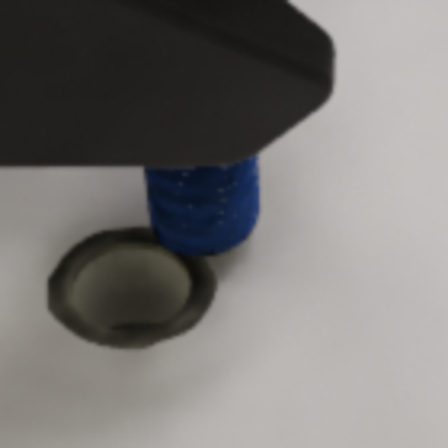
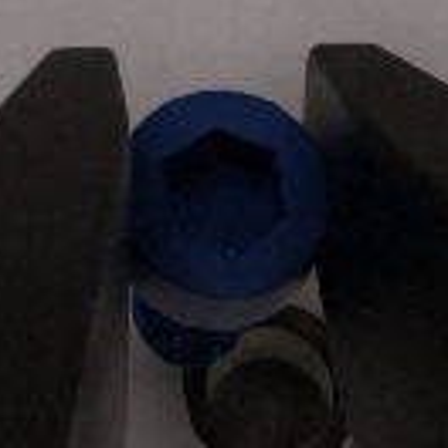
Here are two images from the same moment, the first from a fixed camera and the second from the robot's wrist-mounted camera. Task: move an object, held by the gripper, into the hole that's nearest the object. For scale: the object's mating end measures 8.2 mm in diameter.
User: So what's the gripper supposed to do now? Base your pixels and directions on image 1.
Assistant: Swing the object's top 6.4° away from the viewer, pivoting on its bottom. Shift the object 6 mm to the left and 5 mm toward the viewer. Then slide it straight in.
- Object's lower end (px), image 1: [204, 214]
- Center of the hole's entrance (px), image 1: [130, 285]
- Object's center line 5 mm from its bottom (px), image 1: [201, 175]
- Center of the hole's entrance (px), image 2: [269, 388]
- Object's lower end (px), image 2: [187, 310]
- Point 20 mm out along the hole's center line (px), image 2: [269, 314]
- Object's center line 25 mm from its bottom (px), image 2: [220, 203]
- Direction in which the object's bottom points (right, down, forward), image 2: [0.03, 0.49, 0.87]
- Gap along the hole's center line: 2 mm
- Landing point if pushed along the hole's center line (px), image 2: [189, 318]
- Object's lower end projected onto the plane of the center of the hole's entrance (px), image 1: [204, 235]

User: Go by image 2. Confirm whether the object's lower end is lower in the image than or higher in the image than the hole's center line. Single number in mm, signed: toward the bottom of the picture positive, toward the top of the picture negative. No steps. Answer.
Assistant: -5

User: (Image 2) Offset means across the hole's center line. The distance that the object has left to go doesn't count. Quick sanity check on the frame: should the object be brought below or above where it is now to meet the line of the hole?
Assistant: Below

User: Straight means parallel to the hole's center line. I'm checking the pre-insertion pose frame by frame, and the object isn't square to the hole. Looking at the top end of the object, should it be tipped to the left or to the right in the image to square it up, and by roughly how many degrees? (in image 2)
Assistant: To the left, about 6.5°
